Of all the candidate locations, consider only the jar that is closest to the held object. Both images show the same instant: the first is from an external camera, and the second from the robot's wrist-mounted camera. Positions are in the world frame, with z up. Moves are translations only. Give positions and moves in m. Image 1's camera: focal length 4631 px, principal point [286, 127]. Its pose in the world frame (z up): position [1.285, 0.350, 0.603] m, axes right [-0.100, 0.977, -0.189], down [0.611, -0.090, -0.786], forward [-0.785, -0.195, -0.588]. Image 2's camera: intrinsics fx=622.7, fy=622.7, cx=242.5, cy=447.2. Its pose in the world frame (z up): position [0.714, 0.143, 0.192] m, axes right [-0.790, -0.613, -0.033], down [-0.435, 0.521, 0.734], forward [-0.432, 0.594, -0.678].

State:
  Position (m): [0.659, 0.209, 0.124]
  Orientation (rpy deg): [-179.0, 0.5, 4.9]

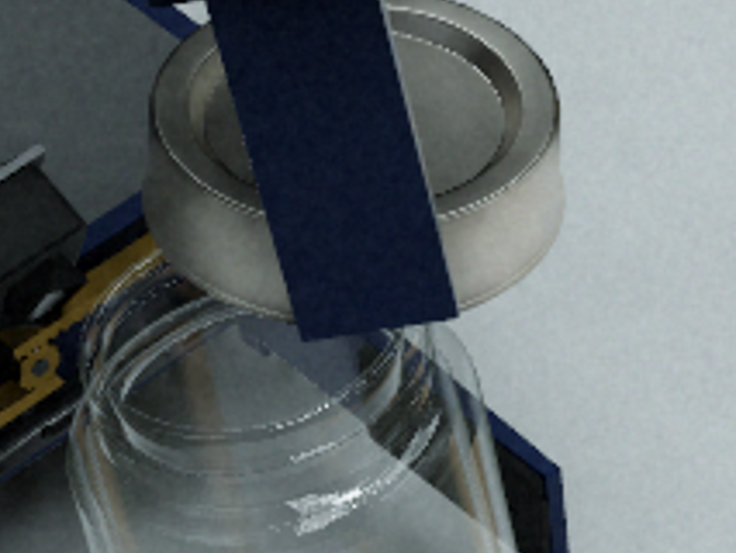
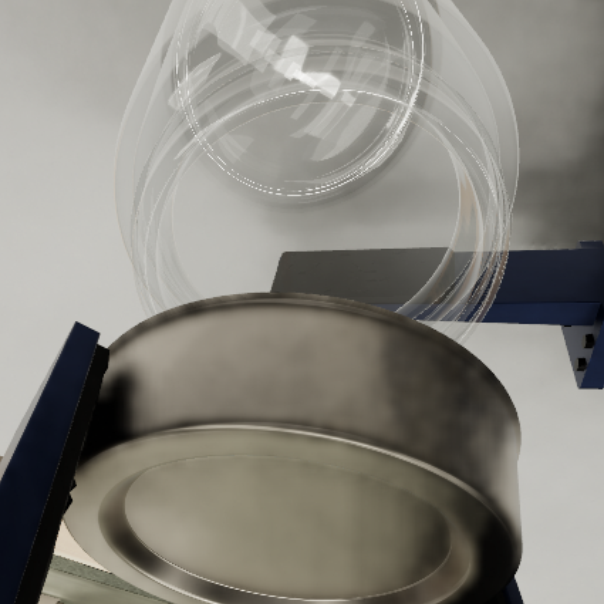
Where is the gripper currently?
[0.659, 0.209, 0.124]

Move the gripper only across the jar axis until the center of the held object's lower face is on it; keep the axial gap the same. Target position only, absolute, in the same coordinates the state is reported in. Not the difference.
[0.672, 0.188, 0.124]

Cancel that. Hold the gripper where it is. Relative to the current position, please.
[0.000, 0.000, 0.000]
